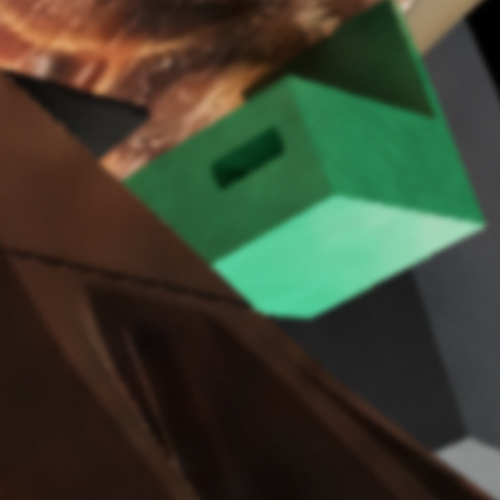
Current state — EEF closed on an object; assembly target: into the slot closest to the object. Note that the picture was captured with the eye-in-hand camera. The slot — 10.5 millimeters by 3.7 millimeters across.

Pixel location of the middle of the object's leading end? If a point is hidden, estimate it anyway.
(122,134)

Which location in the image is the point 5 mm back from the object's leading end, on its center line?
(93,127)

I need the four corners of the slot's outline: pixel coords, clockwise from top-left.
(209,164), (275,124), (286,151), (219,192)

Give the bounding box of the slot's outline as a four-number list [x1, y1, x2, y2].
[209, 124, 286, 192]

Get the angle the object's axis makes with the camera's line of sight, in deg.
37.8

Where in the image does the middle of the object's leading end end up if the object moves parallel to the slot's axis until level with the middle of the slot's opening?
(257,163)

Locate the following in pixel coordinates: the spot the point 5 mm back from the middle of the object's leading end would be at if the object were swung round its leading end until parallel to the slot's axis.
(92,128)

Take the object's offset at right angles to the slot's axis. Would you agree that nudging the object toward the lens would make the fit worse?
Yes

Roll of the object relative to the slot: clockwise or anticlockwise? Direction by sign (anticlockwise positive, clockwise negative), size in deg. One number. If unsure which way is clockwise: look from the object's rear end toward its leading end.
8.0

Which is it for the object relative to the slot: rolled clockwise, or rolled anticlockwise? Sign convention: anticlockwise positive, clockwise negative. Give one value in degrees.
8.0
